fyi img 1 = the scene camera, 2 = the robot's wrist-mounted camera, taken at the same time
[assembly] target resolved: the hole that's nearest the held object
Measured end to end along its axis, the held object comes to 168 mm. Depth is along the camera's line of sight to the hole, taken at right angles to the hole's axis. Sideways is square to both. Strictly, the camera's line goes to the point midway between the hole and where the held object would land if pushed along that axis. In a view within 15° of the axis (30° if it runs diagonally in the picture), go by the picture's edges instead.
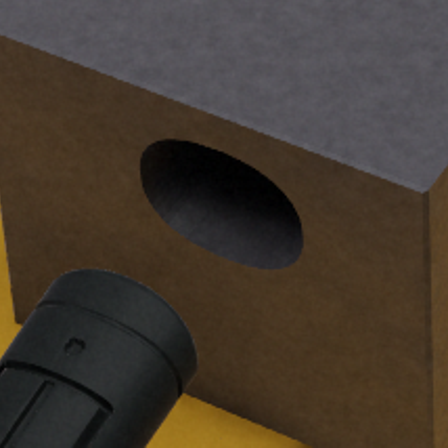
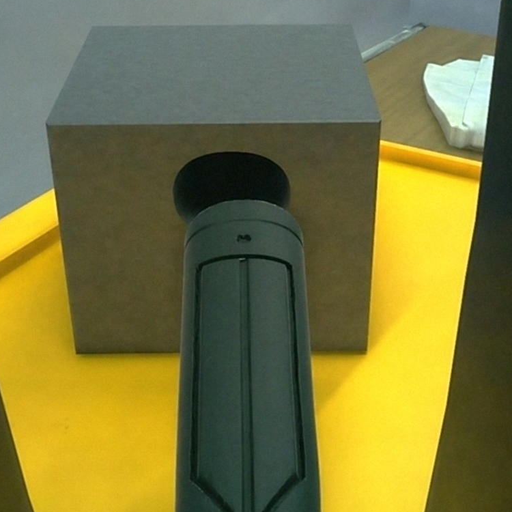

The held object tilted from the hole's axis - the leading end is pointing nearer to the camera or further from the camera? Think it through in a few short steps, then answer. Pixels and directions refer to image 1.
If it were straight, the held object would be seen about 56° from end-on
It's seen about 62° from end-on
Its rear end leans 62 - 56 = 6° further from the camera, so its leading end points nearer to the camera
=> nearer
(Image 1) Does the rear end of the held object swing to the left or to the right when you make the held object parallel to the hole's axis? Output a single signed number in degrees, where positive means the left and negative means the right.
4
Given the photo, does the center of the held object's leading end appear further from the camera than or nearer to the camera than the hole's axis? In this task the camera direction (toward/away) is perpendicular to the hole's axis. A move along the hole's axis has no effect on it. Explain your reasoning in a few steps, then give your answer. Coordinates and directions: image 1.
Image 1: leading end at (136, 311), hole at (220, 204)
Image 2: leading end at (244, 233), hole at (231, 194)
Let g be the gap along the axis, d the offset away from image 1's camera, and s the offset to the right in image 1
s ≈ 0.2 mm
In image 1 it looks 14.6 mm out along the axis: 0.81 g + 0.59 d = 14.6
In image 2 it looks 6.0 mm out along the axis: 0.45 g + 0.8 d + 0.39 s = 6.0
Solving: g = 21.4 mm, d = -4.6 mm
=> nearer
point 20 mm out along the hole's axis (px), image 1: (126, 319)
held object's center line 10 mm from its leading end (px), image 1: (88, 379)
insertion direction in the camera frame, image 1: [0.54, -0.60, 0.59]
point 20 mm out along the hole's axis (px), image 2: (229, 250)
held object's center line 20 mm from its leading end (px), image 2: (244, 316)
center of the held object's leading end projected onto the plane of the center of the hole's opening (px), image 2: (244, 175)
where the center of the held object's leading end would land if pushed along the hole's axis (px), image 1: (237, 187)
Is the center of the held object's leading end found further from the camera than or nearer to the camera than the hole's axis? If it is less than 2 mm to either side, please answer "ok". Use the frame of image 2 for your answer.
nearer
